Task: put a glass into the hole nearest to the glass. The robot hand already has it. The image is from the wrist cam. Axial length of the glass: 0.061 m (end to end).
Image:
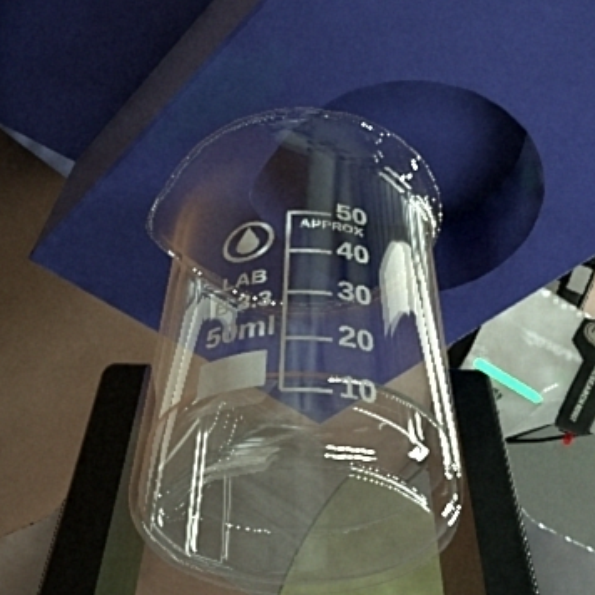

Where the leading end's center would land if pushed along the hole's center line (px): [296, 203]
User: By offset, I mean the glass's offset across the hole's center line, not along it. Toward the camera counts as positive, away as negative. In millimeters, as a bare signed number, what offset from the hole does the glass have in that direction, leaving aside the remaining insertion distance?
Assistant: -2.5
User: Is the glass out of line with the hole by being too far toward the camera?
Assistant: No
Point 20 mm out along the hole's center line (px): [396, 274]
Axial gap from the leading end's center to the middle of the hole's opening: 3.9 mm
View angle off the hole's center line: 38°
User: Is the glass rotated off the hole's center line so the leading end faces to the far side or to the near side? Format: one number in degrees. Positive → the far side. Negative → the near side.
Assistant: -2
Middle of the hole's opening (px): [395, 198]
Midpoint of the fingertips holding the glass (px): [297, 398]
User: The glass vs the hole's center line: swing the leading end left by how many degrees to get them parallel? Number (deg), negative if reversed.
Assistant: -3
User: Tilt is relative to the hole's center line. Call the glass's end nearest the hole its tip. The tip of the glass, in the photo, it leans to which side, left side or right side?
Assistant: left
